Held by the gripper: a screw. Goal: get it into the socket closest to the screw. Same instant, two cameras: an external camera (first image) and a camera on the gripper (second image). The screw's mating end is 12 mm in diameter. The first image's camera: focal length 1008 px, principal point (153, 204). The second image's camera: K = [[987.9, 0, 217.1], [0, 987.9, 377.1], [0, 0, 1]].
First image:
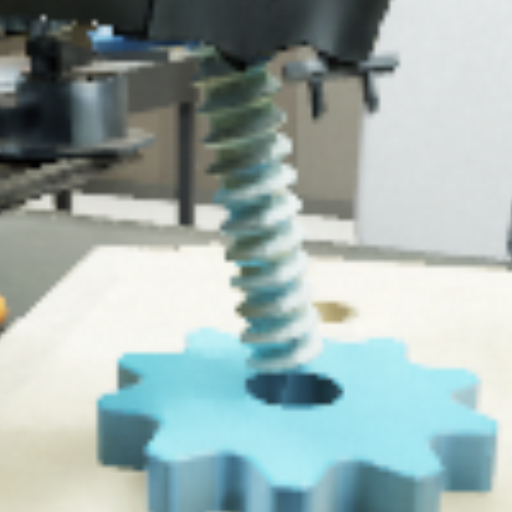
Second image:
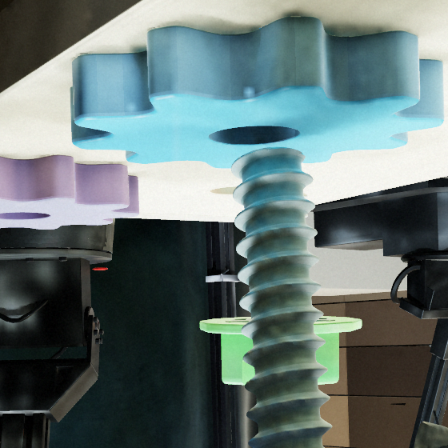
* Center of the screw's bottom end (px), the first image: (285, 360)
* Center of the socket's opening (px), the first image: (293, 387)
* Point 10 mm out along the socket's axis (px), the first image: (296, 318)
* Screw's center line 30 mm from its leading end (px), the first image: (248, 151)
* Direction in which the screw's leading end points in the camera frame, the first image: [0.19, 0.95, 0.26]
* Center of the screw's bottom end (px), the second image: (267, 157)
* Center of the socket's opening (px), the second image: (254, 136)
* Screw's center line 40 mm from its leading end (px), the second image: (286, 430)
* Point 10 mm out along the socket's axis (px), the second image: (256, 204)
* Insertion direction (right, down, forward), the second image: [-0.03, -1.00, -0.04]
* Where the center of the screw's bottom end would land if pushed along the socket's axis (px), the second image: (266, 135)
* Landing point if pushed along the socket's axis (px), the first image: (285, 383)
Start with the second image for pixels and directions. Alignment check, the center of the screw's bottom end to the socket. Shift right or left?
Left
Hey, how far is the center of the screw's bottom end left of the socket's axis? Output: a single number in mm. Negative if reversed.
-1.8
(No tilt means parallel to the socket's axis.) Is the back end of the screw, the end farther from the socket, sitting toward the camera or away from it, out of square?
Toward the camera
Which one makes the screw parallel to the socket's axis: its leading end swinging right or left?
Right
